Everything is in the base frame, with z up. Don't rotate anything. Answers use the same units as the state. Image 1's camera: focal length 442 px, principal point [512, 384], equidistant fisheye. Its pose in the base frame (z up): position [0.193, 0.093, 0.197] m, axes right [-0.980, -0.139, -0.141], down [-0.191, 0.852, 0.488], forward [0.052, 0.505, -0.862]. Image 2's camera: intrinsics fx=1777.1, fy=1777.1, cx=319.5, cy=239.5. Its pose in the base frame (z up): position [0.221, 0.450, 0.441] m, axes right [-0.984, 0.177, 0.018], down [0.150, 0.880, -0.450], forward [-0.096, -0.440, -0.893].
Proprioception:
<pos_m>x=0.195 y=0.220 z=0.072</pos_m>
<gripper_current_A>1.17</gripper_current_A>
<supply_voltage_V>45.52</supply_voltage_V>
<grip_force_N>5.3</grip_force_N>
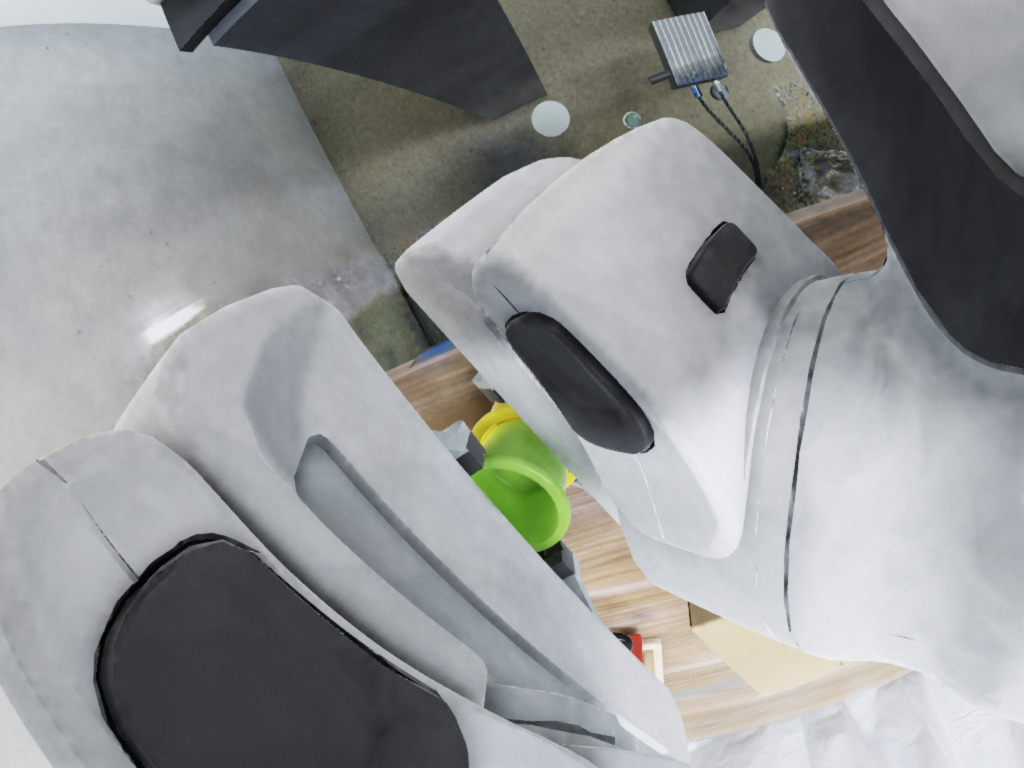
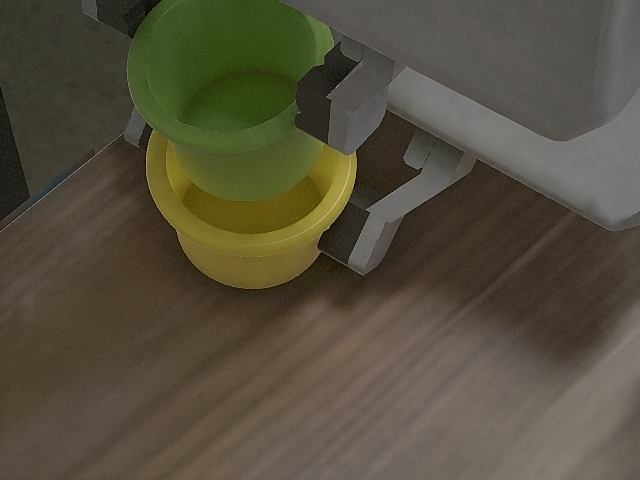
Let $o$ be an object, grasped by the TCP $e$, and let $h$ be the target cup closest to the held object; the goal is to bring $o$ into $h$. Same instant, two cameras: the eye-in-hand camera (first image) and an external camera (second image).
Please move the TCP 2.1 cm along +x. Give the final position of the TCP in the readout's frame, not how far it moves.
x=0.216 y=0.220 z=0.072
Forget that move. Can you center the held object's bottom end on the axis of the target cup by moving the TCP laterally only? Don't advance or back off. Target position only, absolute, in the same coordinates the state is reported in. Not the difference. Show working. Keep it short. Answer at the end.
Now at x=0.195 y=0.220 z=0.072
Move by x=0.000 y=0.004 z=0.000
x: 0.195 + 0.000 = 0.195
y: 0.220 + 0.004 = 0.224
z: 0.072 + 0.000 = 0.072
Answer: x=0.195 y=0.224 z=0.072
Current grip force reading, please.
5.3 N
